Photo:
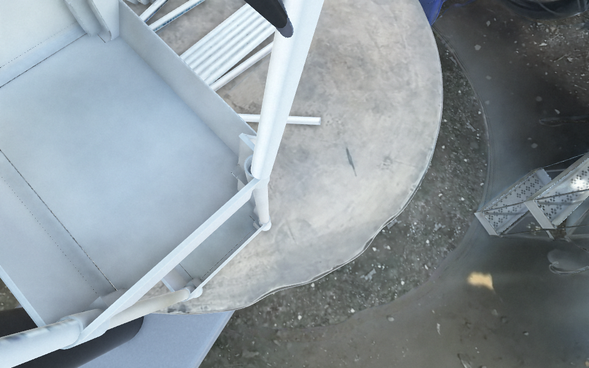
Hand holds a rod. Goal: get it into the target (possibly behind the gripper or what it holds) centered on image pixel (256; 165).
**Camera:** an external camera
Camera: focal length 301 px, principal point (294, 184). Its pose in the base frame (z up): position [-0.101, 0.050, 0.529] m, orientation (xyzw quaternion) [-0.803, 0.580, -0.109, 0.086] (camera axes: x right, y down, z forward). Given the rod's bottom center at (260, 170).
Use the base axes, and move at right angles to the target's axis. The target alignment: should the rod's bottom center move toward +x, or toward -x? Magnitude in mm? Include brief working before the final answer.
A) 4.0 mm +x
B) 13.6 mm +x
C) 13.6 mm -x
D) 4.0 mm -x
Move to the right ≈ -2.4 mm, along [0.44, -0.90, 0.00]
Move further from the camera ≈ 5.6 mm, along [0.90, 0.44, 0.00]
x: -2.4 × 0.44 + 5.6 × 0.9 = 4.0 mm
Answer: A

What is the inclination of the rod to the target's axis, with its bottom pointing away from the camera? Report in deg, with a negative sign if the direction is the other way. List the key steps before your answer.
Bottom at (260, 170)
50 mm back along its center line: (271, 128)
If it were straight, that would be at (257, 142)
The difference has a component of 13.9 px further from the camera
At about 1.69 px/mm, that's 13.9 / 1.69 = 8.2 mm
Its top leans asin(8.2 / 50) = 9° that way, so its bottom points nearer to the camera
Answer: -9

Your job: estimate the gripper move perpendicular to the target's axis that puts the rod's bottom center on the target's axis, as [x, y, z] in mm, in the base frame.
[4.0, 4.7, 0.0]

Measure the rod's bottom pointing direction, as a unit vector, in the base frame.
[-0.22, 0.08, -0.97]

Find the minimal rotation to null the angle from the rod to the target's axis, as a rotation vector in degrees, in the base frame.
[-4, -13, 0]

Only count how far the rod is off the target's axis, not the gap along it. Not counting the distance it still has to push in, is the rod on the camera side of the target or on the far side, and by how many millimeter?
On the camera side, 5.6 mm.

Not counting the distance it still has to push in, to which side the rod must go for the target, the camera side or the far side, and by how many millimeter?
To the far side, 5.6 mm.

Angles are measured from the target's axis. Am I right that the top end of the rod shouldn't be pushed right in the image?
Yes

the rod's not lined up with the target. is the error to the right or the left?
to the right

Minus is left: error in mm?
2.4 mm

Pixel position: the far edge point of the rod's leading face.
(259, 161)

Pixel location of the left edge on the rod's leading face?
(250, 171)

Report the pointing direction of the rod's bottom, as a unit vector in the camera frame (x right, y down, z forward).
[-0.21, 0.43, 0.88]

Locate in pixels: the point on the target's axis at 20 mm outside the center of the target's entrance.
(255, 155)

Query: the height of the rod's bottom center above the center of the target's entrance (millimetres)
3.9 mm

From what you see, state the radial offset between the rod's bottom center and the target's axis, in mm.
6.1 mm
